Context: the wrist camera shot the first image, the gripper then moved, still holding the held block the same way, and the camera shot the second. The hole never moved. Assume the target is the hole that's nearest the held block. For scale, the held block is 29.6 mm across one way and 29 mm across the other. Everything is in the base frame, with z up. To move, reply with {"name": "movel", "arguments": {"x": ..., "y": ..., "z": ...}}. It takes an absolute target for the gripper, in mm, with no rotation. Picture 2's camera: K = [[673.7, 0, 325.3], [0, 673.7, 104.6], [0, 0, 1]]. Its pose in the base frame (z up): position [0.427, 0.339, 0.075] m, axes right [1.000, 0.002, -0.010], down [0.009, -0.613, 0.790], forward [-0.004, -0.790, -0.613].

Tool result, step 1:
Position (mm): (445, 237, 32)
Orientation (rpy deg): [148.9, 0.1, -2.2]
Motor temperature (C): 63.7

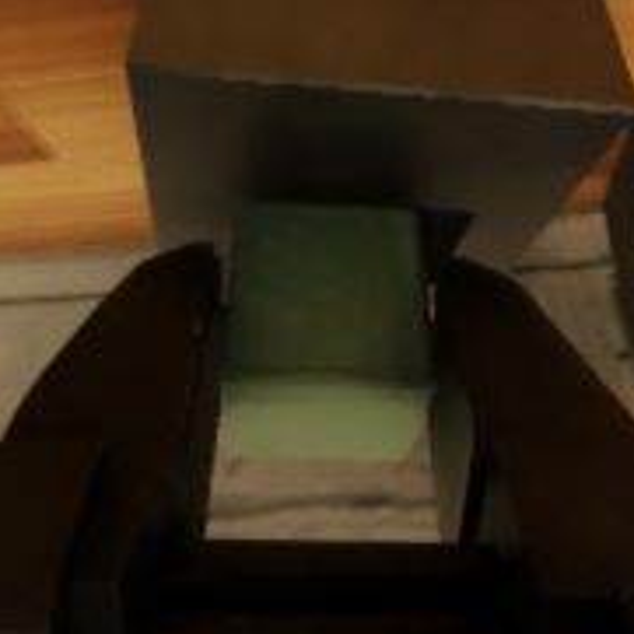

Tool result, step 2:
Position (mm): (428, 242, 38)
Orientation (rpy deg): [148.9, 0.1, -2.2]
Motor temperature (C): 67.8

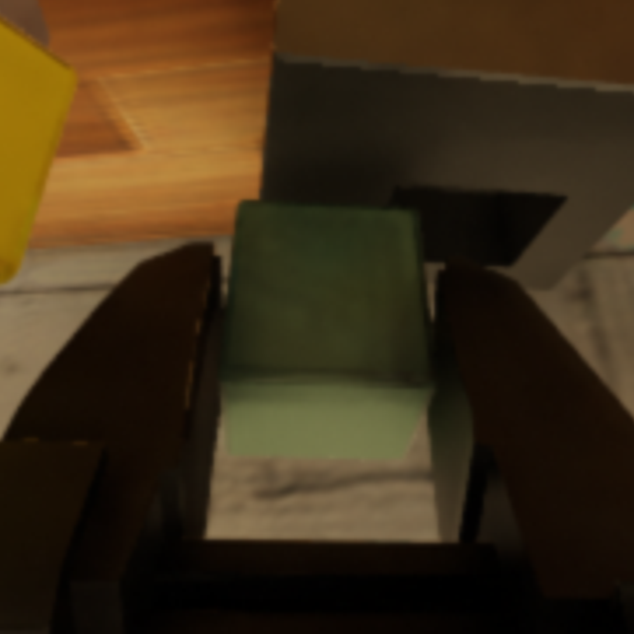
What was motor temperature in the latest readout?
67.8 C
